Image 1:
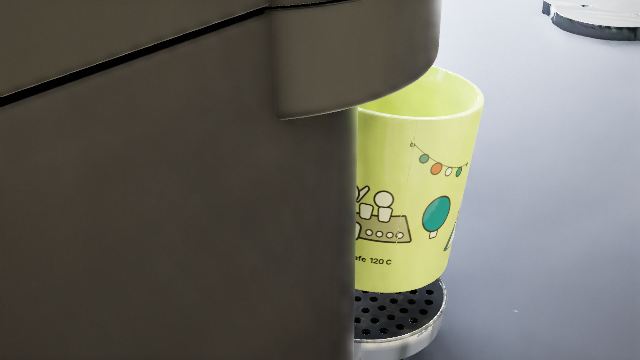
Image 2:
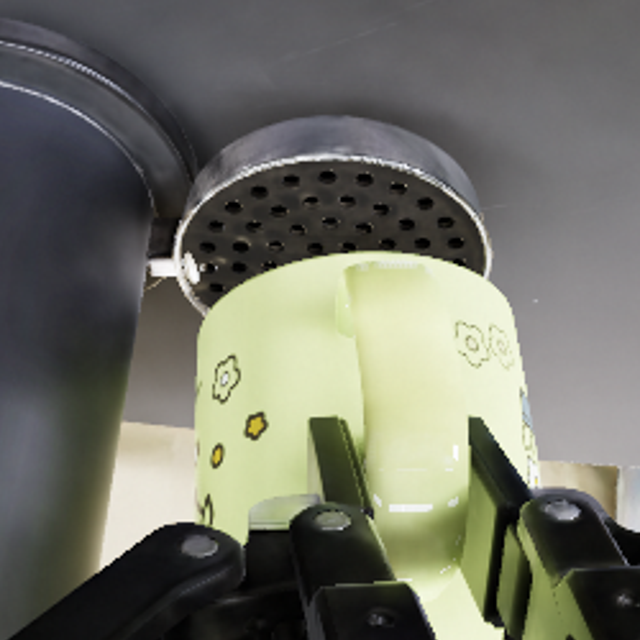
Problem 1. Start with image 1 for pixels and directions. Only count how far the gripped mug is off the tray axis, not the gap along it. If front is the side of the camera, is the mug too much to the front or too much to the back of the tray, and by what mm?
Too much to the back, 9 mm.
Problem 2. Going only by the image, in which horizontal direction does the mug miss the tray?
Rightward
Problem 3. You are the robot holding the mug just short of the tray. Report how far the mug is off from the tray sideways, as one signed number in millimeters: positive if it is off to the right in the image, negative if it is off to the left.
+5 mm
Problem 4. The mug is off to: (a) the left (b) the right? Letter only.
b
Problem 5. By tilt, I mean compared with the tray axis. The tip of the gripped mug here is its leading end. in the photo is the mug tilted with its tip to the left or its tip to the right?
left
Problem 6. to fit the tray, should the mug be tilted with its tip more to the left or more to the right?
right
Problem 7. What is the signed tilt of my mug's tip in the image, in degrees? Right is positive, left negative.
-6°
